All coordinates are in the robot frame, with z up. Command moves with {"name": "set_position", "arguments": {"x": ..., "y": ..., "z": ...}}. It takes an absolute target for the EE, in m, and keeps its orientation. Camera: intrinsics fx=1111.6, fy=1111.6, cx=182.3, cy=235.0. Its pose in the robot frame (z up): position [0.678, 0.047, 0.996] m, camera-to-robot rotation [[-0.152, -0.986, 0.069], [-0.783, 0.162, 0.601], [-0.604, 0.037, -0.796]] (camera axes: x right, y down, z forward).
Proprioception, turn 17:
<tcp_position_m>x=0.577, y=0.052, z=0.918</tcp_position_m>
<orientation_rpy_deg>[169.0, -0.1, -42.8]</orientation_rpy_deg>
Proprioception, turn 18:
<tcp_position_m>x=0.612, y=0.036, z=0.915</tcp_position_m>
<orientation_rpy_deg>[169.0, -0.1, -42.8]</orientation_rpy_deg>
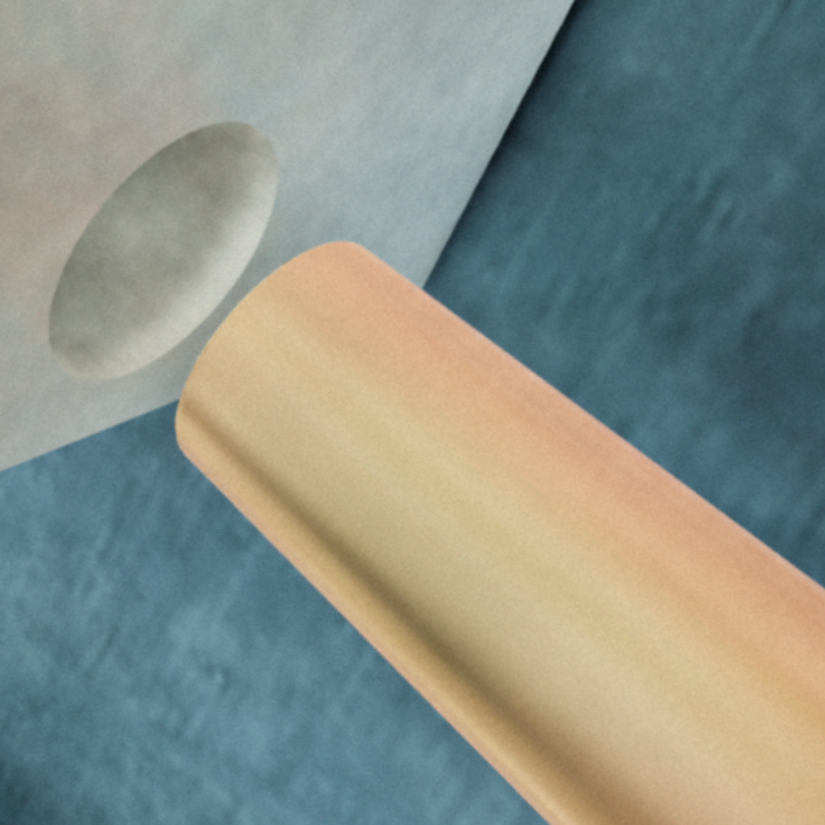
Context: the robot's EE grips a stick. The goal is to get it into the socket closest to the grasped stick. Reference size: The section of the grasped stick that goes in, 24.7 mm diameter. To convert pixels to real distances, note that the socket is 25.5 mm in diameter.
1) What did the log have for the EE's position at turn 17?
x=0.577, y=0.052, z=0.918
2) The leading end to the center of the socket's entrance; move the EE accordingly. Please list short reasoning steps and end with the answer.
Now at x=0.612, y=0.036, z=0.915
Move by x=0.009, y=0.001, z=0.011
x: 0.612 + 0.009 = 0.621
y: 0.036 + 0.001 = 0.037
z: 0.915 + 0.011 = 0.926
=> {"name": "set_position", "arguments": {"x": 0.621, "y": 0.037, "z": 0.926}}
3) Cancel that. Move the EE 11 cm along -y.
{"name": "set_position", "arguments": {"x": 0.612, "y": -0.074, "z": 0.915}}
